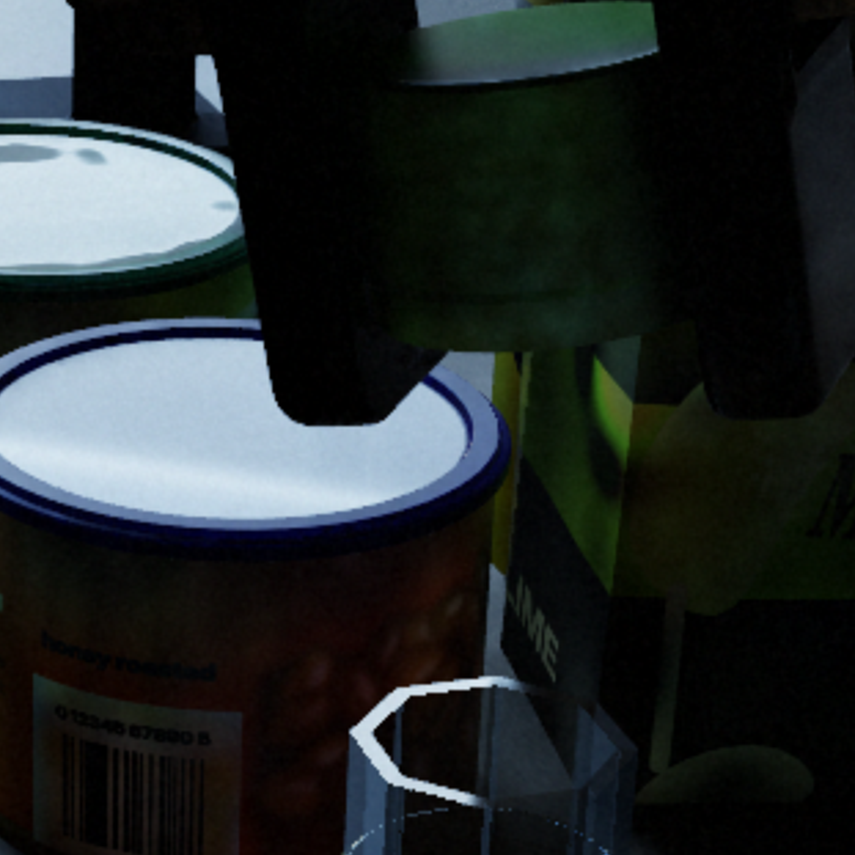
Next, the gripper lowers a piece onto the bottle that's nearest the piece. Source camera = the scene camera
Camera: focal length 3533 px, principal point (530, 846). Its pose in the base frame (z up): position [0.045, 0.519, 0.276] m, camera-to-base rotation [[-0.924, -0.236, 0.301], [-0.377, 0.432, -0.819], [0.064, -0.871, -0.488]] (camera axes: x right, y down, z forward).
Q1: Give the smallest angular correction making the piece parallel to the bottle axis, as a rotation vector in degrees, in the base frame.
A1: [-1, -12, 0]
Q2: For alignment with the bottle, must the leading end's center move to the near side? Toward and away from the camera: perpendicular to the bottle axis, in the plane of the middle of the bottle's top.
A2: Yes
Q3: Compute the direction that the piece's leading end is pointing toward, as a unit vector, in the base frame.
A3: [-0.20, 0.02, -0.98]
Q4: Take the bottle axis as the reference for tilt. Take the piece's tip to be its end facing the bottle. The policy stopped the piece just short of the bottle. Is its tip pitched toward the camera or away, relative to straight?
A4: Its tip is pitched toward the camera.
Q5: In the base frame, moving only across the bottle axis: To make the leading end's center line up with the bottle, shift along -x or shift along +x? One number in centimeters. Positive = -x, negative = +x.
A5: 0.00
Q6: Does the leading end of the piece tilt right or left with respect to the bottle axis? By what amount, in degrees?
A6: 11° right
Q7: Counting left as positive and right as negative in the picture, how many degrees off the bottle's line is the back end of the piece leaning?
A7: 11°
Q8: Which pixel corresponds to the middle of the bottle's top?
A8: (494, 740)
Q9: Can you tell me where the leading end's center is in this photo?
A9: (560, 298)
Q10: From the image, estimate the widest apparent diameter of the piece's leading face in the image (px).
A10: 373
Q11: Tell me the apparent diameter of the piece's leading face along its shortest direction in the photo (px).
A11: 99
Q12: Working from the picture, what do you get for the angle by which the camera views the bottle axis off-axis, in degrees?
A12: 62
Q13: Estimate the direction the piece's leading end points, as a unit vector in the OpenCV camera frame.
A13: [0.12, 0.91, 0.40]
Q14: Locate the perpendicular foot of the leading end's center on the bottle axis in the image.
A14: (521, 330)
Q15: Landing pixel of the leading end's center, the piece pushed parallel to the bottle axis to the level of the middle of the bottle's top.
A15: (531, 701)
